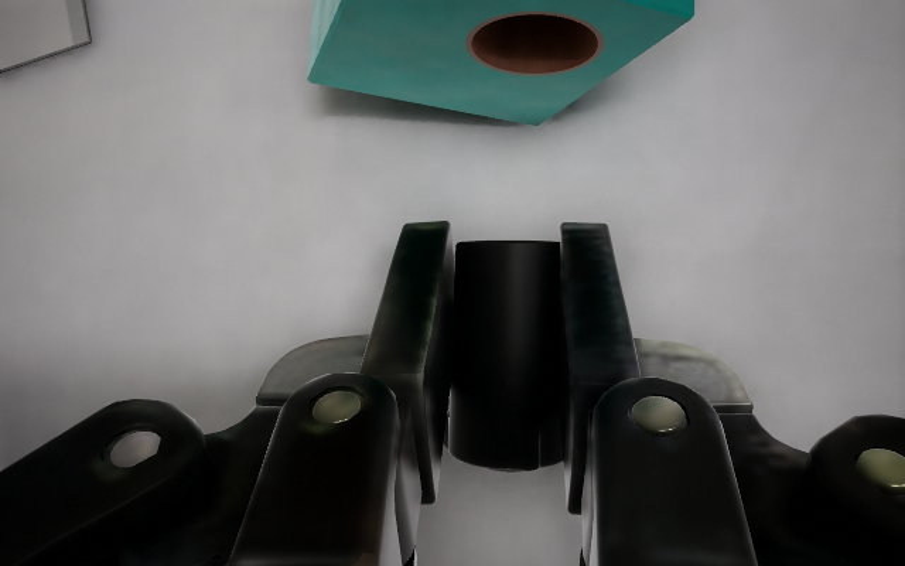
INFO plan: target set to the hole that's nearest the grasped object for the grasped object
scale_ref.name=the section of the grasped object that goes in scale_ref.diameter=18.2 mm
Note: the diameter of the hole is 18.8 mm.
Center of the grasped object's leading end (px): x=510, y=241
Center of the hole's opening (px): x=534, y=46
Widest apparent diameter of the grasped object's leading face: 111 px
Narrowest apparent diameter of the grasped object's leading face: 3 px
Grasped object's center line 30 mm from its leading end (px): x=511, y=439
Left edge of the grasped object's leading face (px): x=455, y=241
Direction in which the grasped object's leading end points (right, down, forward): [0.00, -1.00, -0.03]
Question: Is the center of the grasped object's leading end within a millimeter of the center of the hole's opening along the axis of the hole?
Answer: No
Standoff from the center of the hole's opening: 28.7 mm
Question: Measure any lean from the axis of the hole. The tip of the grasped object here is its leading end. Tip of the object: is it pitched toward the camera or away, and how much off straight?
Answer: Toward, 10°
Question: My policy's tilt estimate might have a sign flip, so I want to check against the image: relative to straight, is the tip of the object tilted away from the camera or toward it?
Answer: The tip is tilted toward the camera.
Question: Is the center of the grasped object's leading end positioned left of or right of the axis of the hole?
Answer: Left
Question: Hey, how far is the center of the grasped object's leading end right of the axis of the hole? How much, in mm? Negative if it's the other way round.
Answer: -2.4
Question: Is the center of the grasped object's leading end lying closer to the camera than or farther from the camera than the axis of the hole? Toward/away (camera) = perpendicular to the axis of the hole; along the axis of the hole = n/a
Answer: Farther
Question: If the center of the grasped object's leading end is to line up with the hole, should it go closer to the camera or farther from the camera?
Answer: Closer
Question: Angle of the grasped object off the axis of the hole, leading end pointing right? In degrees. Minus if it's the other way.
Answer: -2
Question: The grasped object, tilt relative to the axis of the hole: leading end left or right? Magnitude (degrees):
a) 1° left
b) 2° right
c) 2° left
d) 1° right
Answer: c
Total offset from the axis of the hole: 5.7 mm
